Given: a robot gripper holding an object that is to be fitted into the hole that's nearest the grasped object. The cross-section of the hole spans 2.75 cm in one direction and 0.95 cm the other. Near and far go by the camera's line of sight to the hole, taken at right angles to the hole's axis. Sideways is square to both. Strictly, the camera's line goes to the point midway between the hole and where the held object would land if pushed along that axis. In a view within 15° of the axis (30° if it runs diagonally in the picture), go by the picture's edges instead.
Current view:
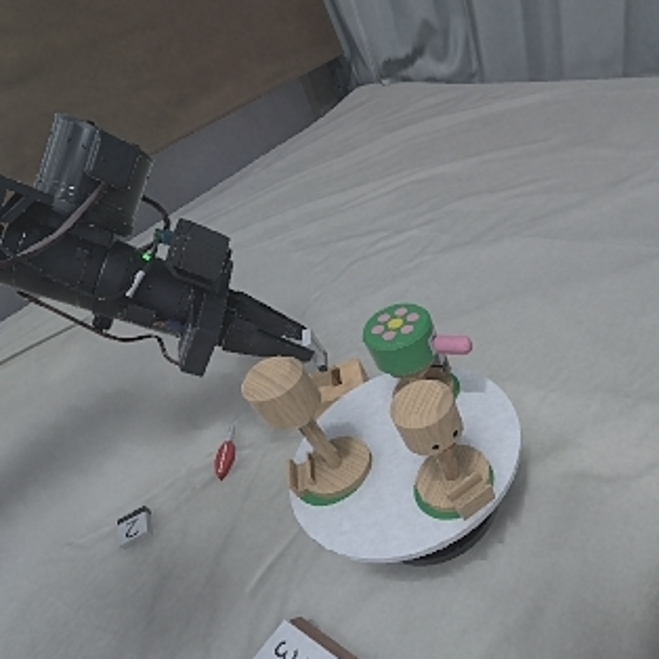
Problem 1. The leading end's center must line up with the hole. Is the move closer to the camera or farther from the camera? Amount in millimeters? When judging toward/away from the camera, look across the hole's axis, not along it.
Unclear from this view: somewhere between 3 mm closer and 12 mm farther. A closer look or another angle would help.

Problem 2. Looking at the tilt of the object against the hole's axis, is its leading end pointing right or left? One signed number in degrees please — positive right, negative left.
+3

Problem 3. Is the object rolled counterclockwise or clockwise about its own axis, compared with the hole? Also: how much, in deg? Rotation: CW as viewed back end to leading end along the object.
Unclear from this view: probably between 28 degrees clockwise and 4 degrees counterclockwise. I'd look again from closer, or from another side.

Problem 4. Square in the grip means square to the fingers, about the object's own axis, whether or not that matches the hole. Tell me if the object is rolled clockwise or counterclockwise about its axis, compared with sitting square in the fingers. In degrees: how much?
Can't tell exactly from this view: somewhere between 6 degrees clockwise and 26 degrees counterclockwise. I'd look again from closer, or from another side.
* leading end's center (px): (324, 364)
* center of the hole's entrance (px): (336, 377)
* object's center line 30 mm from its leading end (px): (309, 341)

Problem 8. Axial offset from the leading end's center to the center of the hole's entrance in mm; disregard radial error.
Hard to tell at this size: about 0 to 52 mm. A closer look would settle it.
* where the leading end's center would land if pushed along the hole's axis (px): (334, 379)
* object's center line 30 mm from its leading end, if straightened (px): (310, 340)
